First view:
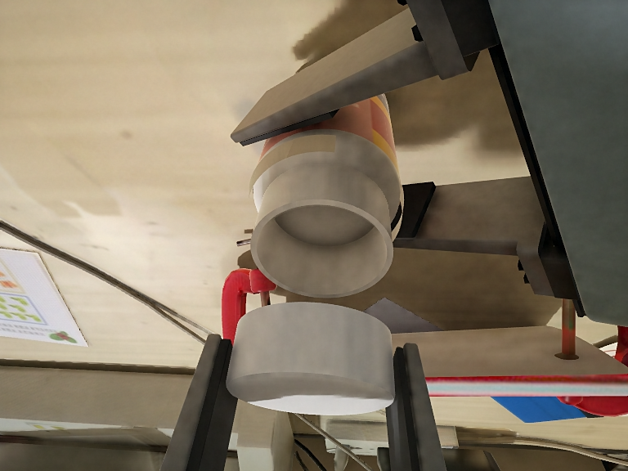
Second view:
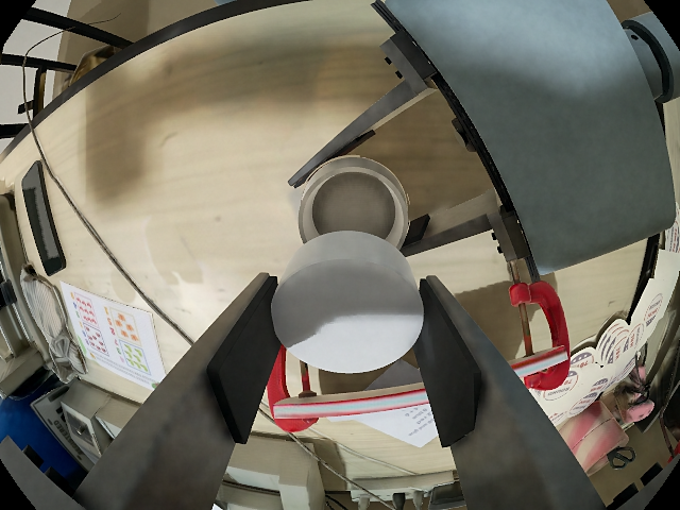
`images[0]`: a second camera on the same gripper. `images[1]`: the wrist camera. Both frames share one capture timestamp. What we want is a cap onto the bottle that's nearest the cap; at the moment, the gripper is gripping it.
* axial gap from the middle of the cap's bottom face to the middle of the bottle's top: 15.1 mm
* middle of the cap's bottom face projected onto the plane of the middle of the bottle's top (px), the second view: (349, 277)
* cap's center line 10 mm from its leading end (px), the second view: (347, 308)
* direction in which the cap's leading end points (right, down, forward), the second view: [0.05, -0.46, 0.88]
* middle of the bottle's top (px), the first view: (321, 255)
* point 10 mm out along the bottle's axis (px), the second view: (352, 228)
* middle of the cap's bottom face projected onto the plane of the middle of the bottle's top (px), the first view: (316, 300)
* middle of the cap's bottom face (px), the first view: (313, 336)
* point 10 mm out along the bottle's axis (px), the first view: (319, 279)

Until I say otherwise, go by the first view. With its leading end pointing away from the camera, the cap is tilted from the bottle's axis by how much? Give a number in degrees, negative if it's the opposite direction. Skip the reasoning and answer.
-9

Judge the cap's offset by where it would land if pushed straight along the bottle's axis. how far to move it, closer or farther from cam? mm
closer, 24.6 mm
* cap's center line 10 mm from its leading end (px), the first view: (311, 366)
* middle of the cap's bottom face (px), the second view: (348, 292)
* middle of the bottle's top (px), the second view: (353, 223)

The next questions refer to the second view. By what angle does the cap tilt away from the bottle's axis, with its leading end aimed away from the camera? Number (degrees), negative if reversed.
-9

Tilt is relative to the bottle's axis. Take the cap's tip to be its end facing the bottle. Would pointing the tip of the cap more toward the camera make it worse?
Yes
